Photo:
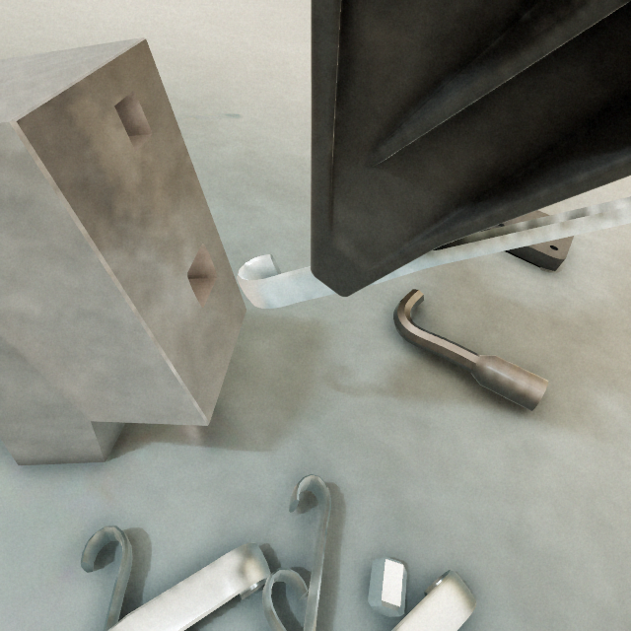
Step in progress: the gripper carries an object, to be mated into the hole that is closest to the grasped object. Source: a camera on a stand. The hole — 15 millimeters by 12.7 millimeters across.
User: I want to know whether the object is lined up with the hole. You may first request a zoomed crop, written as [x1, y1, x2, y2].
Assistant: [160, 200, 330, 370]
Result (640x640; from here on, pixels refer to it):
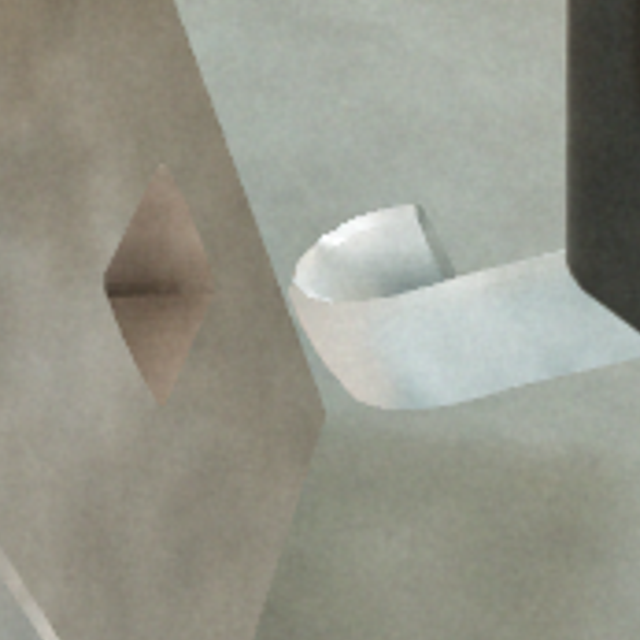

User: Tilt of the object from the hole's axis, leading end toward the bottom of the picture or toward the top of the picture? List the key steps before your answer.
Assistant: Leading end at [314, 327]
10 mm back along its center line: [438, 298]
If it were straight, that would be at [443, 323]
The difference has a component of 25.4 px toward the top of the picture
At about 13.69 px/mm, that's 25.4 / 13.69 = 1.9 mm
Its back end leans asin(1.9 / 10) = 11° that way, so its leading end points toward the bottom of the picture
Final answer: down

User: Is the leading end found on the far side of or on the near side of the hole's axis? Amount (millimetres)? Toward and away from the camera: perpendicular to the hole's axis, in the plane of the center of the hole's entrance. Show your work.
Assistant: Leading end at [314, 327], hole at [163, 284]
Gap along the axis ≈ 10.6 mm
Pushed straight in, it lands at [183, 331]
Its miss has a component of 17.5 px to the far side
Scale that way ≈ 5.91 px/mm
Offset = 17.5 / 5.91 = 3.0 mm
Final answer: far side, 3.0 mm
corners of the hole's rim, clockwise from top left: [165, 153], [218, 283], [160, 416], [97, 285]
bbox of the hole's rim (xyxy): [97, 153, 218, 416]
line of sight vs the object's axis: 67 degrees
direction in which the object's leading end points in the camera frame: [-0.95, 0.19, 0.25]
